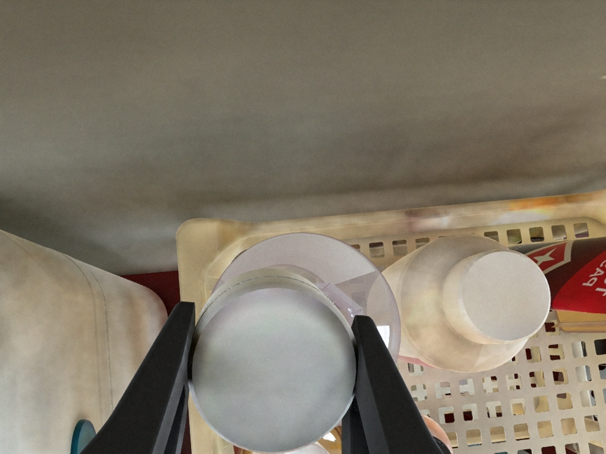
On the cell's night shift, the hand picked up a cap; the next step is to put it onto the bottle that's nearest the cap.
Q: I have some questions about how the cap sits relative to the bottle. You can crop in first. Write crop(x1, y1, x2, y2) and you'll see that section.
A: crop(90, 94, 450, 454)
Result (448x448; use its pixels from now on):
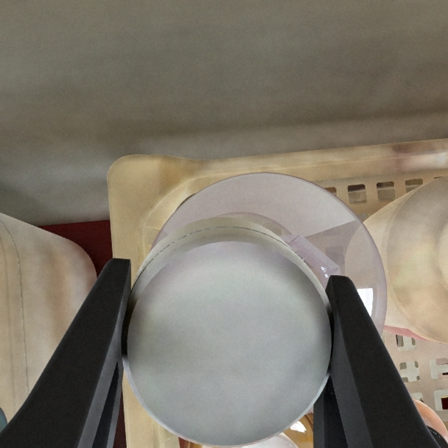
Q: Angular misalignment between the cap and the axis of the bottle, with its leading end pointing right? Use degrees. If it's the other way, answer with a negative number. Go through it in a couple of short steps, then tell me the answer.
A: Leading end at [221, 308]
20 mm back along its center line: [227, 332]
If it were straight, that would be at [222, 310]
The difference has a component of 4.5 px right
At about 6.69 px/mm, that's 4.5 / 6.69 = 0.7 mm
Its back end leans asin(0.7 / 20) = 2° that way, so its leading end points left
Final answer: -2
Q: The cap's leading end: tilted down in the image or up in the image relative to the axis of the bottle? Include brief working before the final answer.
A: Leading end at [221, 308]
20 mm back along its center line: [227, 332]
If it were straight, that would be at [222, 310]
The difference has a component of 22.8 px down in the image
At about 6.81 px/mm, that's 22.8 / 6.81 = 3.3 mm
Its back end leans asin(3.3 / 20) = 9° that way, so its leading end points up in the image
Final answer: Up
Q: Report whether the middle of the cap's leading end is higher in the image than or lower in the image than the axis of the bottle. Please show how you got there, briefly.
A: Leading end at [221, 308], bottle at [281, 299]
Gap along the axis ≈ 18.5 mm
Pushed straight on, it lands at [221, 306]
Its miss has a component of 7.9 px down in the image
Scale that way ≈ 5.08 px/mm
Offset = 7.9 / 5.08 = 1.6 mm
Final answer: Lower
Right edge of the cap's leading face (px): [312, 307]
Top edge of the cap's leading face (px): [223, 216]
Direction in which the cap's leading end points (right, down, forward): [-0.10, 0.00, 1.00]
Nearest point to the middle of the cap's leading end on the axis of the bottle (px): [290, 299]
